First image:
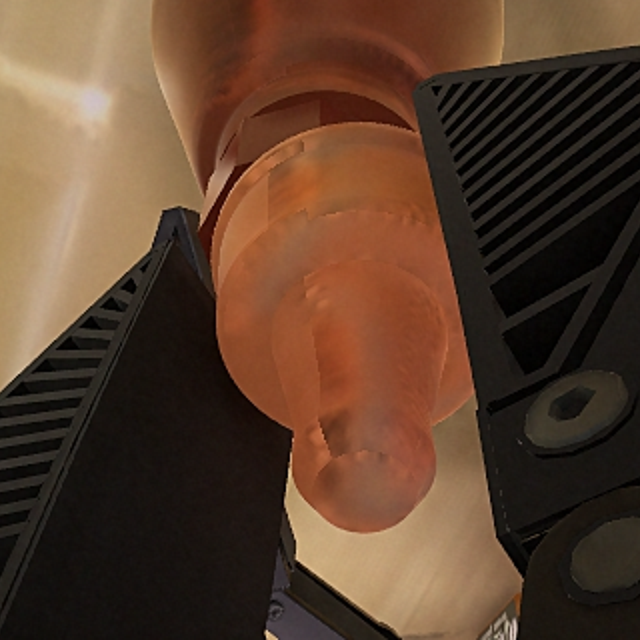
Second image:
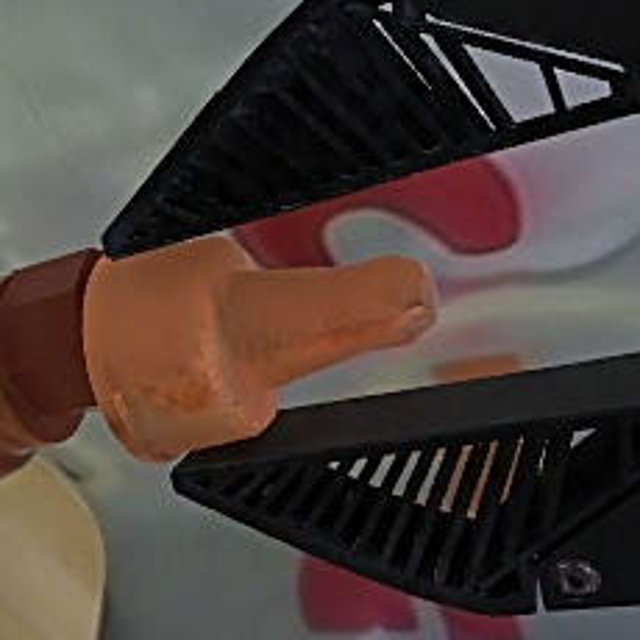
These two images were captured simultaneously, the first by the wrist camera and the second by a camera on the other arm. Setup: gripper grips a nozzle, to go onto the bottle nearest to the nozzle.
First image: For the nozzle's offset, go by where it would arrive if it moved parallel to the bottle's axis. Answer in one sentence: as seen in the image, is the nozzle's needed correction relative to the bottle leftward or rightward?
Its needed correction is leftward.
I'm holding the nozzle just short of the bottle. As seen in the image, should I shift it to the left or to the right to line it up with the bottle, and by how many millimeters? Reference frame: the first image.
To the left, 6 mm
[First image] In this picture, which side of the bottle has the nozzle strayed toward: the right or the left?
It has strayed toward the right.
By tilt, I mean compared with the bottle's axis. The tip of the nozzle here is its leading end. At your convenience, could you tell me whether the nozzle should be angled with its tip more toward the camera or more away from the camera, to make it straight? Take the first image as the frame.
Toward
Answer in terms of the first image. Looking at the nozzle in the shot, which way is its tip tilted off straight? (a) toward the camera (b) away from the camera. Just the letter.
b
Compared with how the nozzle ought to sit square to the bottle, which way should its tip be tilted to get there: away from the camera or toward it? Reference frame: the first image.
Toward it
